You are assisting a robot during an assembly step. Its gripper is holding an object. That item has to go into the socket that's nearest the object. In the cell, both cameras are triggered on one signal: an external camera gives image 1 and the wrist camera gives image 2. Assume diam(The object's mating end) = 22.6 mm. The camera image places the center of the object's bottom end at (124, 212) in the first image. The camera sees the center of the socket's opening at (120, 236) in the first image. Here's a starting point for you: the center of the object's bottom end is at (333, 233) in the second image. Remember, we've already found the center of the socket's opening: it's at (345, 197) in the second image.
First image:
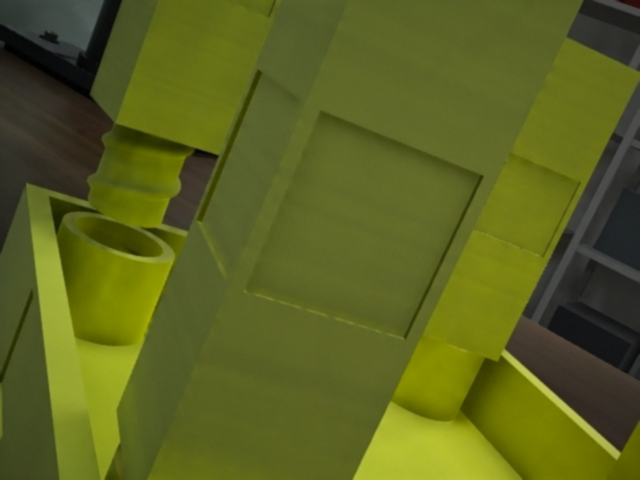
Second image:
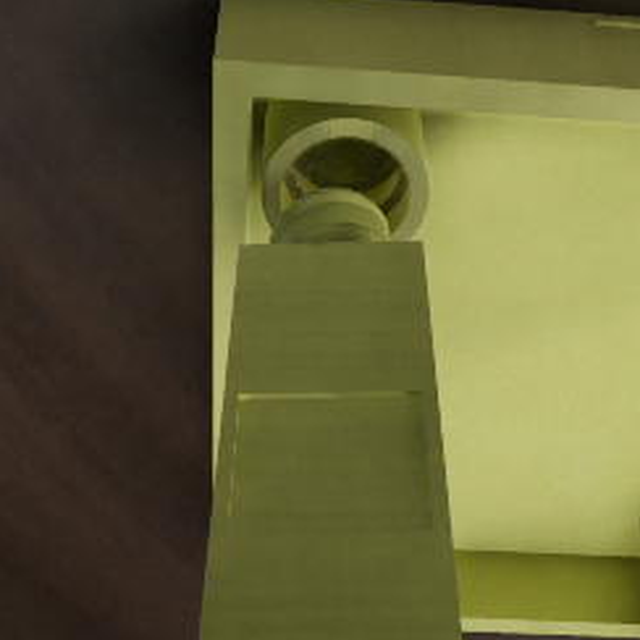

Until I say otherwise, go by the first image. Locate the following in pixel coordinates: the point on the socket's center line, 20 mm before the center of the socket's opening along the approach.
(145, 170)
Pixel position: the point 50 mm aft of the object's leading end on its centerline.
(188, 36)
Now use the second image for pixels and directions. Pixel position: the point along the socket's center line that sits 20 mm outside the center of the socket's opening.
(347, 259)
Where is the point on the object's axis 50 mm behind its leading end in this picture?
(334, 413)
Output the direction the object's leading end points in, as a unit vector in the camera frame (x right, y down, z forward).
[0.00, -0.74, 0.68]
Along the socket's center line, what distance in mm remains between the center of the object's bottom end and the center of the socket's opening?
7.8 mm
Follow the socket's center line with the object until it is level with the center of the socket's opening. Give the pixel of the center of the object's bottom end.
(333, 210)
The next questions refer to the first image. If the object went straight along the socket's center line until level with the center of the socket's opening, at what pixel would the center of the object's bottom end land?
(114, 238)
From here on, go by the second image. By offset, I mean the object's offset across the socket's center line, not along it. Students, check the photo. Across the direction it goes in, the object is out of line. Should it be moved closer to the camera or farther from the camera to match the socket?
Closer
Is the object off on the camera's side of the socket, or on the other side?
the other side
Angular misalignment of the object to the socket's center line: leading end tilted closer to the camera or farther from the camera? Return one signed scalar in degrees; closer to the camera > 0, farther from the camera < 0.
-1
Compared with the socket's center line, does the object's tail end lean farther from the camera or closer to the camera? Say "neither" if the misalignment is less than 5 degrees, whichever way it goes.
neither
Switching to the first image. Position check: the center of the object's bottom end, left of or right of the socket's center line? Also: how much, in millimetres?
Left, 1.3 mm
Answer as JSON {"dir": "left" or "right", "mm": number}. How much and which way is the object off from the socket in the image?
{"dir": "left", "mm": 1.3}
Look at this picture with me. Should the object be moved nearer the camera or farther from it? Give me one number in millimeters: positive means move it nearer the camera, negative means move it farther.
-3.4 mm
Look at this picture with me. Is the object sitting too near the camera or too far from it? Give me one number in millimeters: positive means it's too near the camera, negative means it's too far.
+3.4 mm
